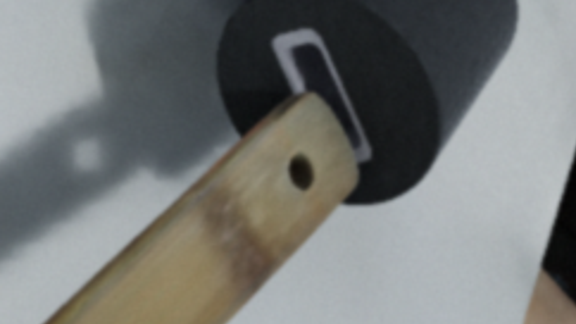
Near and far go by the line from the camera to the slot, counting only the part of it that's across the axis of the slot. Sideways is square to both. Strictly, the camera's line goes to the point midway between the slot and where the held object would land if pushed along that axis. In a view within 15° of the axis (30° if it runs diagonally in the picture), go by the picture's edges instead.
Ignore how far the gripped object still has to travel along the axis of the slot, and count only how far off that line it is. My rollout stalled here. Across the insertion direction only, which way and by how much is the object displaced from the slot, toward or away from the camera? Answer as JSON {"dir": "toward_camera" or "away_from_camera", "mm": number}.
{"dir": "away_from_camera", "mm": 4.1}
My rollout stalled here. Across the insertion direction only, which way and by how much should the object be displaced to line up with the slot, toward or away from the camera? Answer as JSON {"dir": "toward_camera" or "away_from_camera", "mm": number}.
{"dir": "toward_camera", "mm": 4.1}
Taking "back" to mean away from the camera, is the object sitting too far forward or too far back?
too far back
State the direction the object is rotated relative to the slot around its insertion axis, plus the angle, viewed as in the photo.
counterclockwise, 5°
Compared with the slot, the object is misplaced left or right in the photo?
Right
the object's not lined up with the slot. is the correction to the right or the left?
to the left
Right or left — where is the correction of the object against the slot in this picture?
Left
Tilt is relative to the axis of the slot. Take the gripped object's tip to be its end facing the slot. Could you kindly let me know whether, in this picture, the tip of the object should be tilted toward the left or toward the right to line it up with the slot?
The tip should be tilted toward the left.
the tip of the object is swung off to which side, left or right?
right
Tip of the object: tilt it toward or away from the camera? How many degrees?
Away, 6°
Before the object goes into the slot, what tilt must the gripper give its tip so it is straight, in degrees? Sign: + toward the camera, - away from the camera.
-6°
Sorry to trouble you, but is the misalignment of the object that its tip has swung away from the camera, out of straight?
No
